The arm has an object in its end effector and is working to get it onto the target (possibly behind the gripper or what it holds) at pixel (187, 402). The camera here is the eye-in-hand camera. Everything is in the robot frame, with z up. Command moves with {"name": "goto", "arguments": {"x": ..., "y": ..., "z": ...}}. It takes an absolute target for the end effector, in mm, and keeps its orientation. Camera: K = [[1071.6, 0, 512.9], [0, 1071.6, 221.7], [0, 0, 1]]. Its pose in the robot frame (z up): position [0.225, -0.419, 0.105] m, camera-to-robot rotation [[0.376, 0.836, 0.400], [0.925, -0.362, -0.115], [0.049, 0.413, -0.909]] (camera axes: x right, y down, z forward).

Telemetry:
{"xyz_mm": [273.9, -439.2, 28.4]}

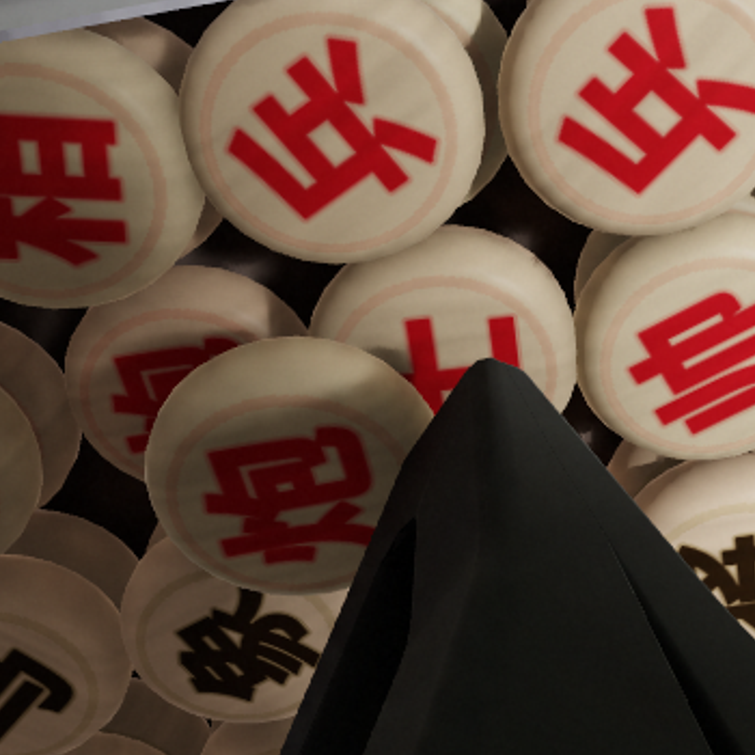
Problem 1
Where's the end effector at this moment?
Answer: [273.9, -439.2, 28.4]
